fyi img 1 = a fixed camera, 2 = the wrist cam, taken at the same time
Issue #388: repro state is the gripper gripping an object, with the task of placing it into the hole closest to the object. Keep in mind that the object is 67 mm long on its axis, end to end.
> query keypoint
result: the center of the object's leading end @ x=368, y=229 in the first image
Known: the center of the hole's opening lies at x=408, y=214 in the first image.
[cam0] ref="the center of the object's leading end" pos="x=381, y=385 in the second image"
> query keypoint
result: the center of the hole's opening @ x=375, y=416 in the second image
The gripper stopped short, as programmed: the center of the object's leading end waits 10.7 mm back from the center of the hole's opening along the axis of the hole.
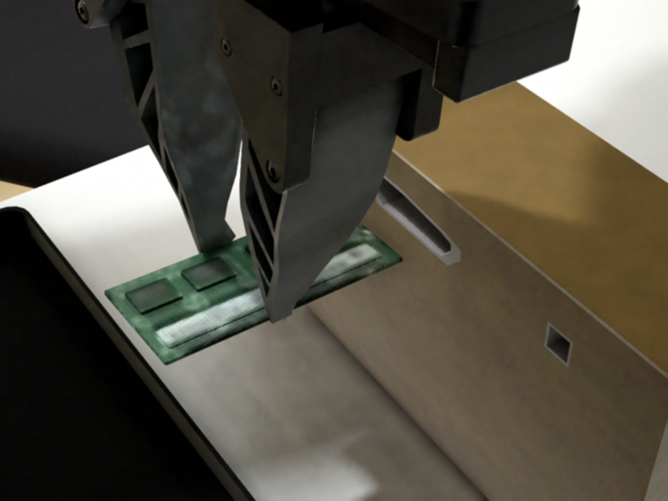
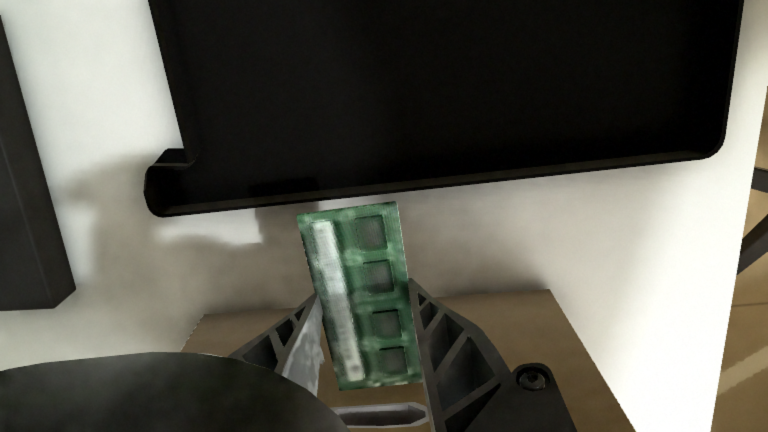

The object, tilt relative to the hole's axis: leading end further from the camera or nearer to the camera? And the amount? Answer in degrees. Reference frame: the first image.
further, 6°
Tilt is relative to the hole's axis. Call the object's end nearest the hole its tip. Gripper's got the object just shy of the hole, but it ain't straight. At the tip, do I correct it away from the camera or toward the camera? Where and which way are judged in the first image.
Toward
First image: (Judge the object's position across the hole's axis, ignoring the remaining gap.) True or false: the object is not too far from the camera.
False
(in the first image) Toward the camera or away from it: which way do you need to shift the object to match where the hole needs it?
Toward
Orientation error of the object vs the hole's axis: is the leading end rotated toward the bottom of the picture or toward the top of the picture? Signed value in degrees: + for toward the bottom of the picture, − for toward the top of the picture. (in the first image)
2
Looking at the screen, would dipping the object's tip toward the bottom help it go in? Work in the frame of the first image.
No
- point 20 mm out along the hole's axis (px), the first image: x=344, y=243
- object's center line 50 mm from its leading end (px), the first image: x=198, y=299
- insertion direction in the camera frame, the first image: [0.83, -0.38, 0.40]
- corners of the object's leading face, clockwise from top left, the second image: x=339, y=389, x=422, y=380, x=422, y=382, x=339, y=391
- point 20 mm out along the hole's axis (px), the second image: x=369, y=367
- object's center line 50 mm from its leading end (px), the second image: x=356, y=259
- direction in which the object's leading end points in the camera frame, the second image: [0.14, 0.89, 0.44]
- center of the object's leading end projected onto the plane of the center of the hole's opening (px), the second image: x=383, y=411
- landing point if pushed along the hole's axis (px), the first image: x=401, y=214
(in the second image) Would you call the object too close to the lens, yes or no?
No
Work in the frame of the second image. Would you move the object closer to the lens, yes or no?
Yes
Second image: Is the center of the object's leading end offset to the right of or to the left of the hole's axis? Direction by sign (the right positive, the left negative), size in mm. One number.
3.1
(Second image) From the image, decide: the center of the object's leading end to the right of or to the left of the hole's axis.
right
